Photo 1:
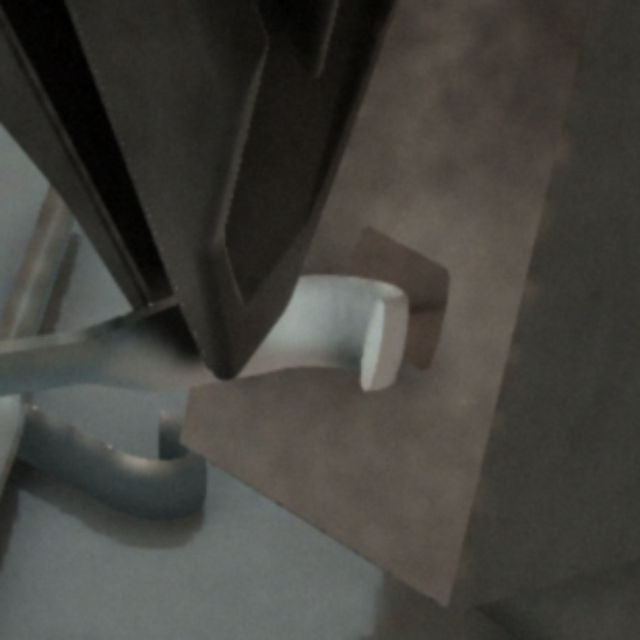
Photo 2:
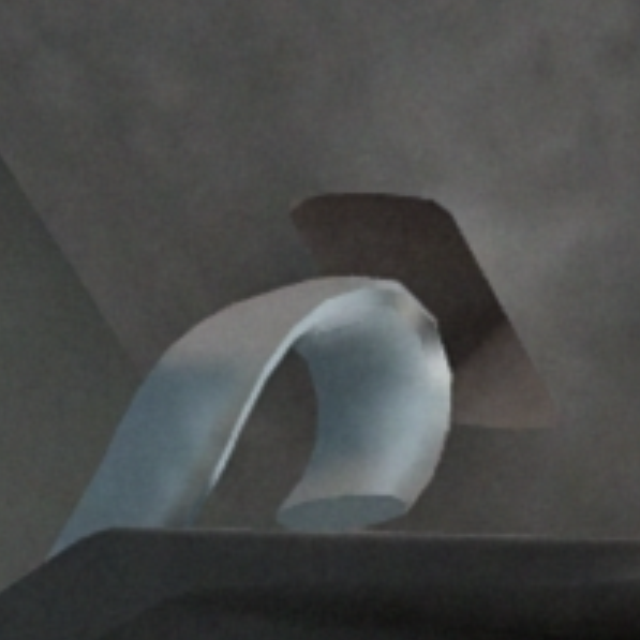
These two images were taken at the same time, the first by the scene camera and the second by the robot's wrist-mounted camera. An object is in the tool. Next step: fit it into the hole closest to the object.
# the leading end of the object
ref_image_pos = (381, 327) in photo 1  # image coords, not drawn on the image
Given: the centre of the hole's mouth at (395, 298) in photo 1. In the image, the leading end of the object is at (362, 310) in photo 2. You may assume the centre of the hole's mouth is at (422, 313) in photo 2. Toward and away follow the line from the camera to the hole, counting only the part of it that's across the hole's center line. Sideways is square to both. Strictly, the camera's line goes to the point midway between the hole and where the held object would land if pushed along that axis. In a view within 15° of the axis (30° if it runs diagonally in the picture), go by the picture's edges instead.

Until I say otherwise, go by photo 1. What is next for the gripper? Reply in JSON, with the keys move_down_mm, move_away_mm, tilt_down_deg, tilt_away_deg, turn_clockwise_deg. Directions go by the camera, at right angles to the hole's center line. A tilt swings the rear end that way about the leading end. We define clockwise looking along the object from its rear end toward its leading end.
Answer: {"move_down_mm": -2.9, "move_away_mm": -2.5, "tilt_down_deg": 1, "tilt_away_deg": 14, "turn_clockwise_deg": 8}
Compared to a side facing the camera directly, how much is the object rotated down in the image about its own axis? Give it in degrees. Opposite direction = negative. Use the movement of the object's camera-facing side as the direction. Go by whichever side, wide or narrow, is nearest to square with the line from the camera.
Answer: 22
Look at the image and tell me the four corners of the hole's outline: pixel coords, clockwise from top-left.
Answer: (359, 221), (454, 272), (431, 376), (338, 323)
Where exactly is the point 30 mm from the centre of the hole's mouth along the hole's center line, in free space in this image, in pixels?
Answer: (204, 336)
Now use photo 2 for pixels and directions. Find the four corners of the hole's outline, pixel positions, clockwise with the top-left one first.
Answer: (277, 194), (439, 191), (572, 435), (407, 418)
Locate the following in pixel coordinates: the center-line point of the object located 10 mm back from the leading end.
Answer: (276, 459)
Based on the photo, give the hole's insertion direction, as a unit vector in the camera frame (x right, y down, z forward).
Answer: [0.66, -0.65, 0.39]
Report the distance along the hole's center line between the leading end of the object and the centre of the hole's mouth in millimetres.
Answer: 1 mm
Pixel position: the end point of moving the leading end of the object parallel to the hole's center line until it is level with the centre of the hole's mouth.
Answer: (369, 302)
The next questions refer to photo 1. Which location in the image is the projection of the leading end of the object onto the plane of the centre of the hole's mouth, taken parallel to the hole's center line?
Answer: (385, 326)
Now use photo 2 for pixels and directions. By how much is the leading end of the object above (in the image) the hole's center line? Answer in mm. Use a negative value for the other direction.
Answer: 2
